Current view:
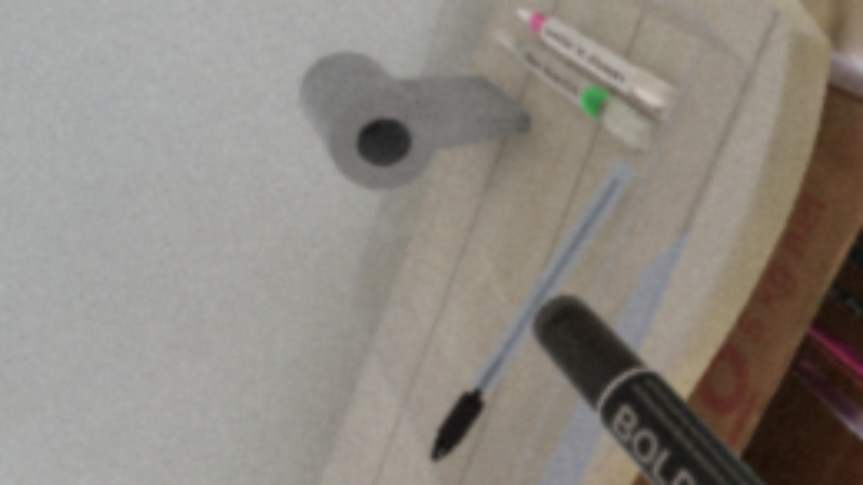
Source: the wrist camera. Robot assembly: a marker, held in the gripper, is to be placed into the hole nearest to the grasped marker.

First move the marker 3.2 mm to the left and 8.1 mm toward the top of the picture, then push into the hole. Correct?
Not yet. That move goes the wrong way. Tilt the marker's back end 6° to the left and 9° toward the top of the picture, pivoting on its leading end. Shift the marker 3.2 mm to the left and 8.1 mm toward the bottom of the picture. Then push it straight in.
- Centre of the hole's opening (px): [384, 142]
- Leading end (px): [555, 314]
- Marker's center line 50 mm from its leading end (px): [676, 446]

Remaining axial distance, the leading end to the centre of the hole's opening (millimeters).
Can't tell exactly from this far: roughly 137 to 174 mm. A closer look would settle it.
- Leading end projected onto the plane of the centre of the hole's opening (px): [388, 118]
